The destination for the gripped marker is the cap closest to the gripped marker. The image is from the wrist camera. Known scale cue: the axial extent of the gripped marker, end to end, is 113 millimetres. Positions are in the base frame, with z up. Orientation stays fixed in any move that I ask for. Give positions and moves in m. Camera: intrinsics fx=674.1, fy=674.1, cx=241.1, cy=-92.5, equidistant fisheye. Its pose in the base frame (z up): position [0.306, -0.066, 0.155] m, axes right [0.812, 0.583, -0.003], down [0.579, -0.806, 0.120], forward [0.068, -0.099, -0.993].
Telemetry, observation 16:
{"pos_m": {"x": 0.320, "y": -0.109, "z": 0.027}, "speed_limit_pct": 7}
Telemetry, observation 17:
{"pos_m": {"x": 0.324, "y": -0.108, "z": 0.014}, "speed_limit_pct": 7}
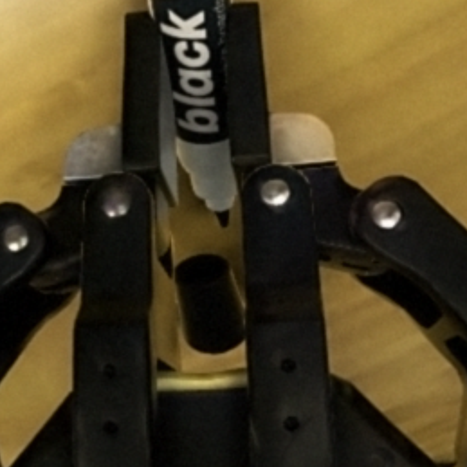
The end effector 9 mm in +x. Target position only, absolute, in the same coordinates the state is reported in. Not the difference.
{"x": 0.333, "y": -0.108, "z": 0.014}

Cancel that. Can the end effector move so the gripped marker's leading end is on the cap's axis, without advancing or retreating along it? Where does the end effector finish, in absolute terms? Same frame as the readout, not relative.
{"x": 0.318, "y": -0.114, "z": 0.015}

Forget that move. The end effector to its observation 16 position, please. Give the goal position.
{"x": 0.320, "y": -0.109, "z": 0.027}
